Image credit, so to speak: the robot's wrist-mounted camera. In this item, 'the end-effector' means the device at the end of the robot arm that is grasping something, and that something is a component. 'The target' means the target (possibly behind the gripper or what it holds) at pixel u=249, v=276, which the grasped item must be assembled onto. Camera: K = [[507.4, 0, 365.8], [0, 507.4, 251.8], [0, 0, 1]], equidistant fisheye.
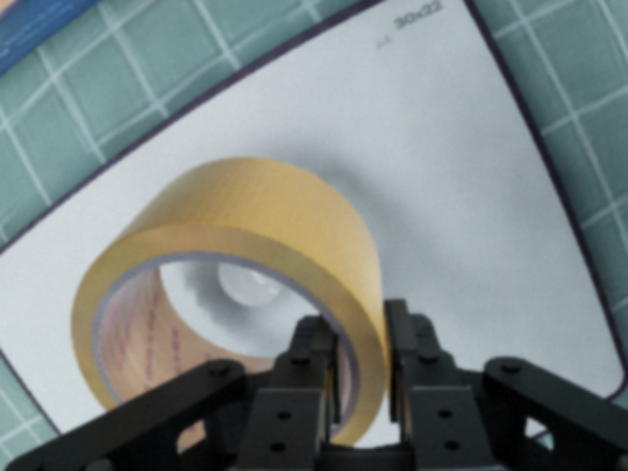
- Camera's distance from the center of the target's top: 21.2 cm
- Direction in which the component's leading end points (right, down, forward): [-0.01, -0.45, 0.89]
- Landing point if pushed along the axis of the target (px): (262, 264)

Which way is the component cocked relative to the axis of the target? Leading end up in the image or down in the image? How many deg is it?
Up, 11°

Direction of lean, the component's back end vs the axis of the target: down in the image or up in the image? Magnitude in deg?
Down, 11°

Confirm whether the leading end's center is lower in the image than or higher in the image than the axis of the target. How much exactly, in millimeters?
Higher, 5.3 mm

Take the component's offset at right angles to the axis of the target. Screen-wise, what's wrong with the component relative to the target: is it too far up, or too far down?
It's too far up on the screen.

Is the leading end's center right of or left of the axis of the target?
Right

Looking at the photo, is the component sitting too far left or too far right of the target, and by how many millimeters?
Too far right, 6.0 mm

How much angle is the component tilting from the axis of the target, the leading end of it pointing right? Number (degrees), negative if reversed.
-1

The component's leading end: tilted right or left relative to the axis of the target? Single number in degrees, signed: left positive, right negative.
1
